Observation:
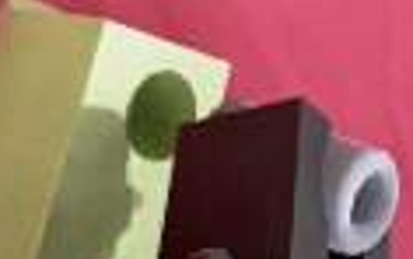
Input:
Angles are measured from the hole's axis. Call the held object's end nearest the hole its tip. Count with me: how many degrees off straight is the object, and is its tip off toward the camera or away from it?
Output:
3 degrees, toward the camera.
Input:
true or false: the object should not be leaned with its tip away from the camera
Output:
false
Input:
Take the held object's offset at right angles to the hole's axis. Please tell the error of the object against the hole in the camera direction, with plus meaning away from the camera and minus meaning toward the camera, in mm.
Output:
-2 mm
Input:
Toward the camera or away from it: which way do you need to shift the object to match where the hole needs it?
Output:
Away
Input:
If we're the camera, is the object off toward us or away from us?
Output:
toward us
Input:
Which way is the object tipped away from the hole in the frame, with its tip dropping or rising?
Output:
rising
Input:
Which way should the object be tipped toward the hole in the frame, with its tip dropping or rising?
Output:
dropping
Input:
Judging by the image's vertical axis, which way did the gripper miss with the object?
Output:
Down
